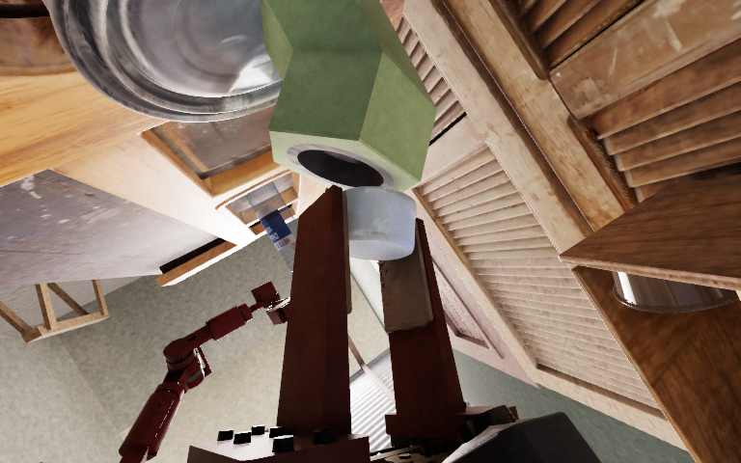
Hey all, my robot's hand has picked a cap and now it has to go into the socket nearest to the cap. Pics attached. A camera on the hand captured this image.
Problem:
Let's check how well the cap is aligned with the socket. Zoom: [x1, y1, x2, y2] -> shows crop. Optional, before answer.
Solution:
[200, 60, 510, 370]
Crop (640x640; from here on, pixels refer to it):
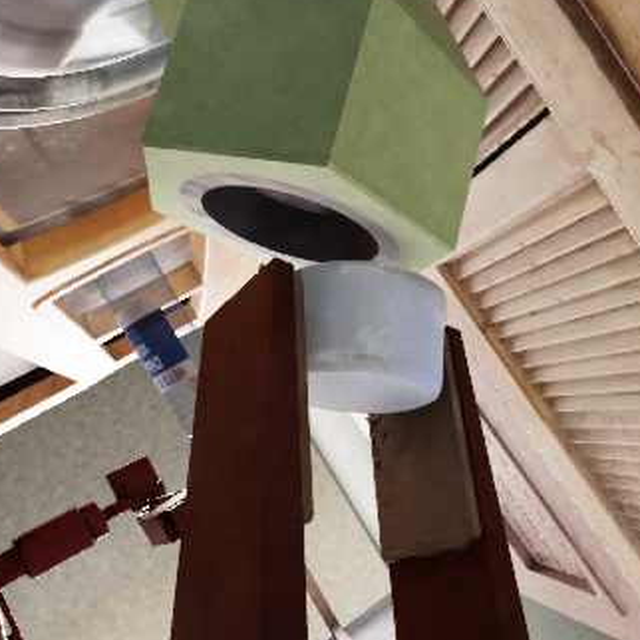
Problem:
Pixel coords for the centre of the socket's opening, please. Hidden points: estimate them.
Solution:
(290, 229)
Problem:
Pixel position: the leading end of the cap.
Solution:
(359, 301)
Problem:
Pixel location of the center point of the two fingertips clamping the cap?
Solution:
(337, 331)
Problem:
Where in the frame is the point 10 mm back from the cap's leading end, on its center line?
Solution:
(356, 353)
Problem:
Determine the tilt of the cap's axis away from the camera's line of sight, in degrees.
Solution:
65.8
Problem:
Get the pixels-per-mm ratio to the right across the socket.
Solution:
5.6
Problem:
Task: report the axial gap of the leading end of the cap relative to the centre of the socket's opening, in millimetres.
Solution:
9.2
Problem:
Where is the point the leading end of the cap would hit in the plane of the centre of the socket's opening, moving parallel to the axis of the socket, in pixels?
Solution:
(371, 254)
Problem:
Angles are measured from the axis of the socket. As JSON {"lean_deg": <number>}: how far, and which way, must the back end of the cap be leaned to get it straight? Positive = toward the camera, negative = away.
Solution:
{"lean_deg": -11.2}
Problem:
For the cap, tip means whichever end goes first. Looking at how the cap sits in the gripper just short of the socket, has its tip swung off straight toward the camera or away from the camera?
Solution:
Its tip has swung 11.2° away from the camera.
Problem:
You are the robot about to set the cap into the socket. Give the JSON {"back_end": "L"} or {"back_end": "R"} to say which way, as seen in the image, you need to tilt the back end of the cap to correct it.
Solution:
{"back_end": "L"}
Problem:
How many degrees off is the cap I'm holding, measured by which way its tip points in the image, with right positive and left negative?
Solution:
-9.1°
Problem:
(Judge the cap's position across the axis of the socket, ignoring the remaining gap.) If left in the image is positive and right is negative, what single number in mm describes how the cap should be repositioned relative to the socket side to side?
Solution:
+15.3 mm
